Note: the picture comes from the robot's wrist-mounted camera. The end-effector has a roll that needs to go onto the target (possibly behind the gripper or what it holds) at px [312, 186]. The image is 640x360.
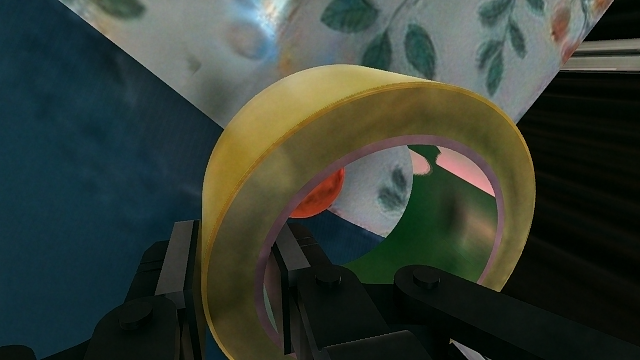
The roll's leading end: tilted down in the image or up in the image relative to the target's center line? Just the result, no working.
up

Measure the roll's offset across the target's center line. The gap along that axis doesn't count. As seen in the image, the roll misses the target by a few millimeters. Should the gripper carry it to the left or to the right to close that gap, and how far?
To the left, 3.4 mm

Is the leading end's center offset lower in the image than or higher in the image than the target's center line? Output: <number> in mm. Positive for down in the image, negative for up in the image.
-2.0

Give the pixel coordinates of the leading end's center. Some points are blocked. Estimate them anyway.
(334, 196)

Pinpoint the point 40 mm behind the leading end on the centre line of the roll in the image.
(380, 252)

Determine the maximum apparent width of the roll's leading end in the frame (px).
254 px

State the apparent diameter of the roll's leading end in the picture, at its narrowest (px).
214 px

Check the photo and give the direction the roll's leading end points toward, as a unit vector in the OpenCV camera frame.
[-0.31, -0.39, 0.87]

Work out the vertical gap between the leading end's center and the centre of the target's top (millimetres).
19.2 mm

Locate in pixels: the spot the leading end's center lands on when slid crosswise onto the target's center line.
(327, 201)

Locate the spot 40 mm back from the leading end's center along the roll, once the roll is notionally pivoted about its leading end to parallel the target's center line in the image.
(383, 242)

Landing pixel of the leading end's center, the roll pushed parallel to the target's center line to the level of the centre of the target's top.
(319, 181)
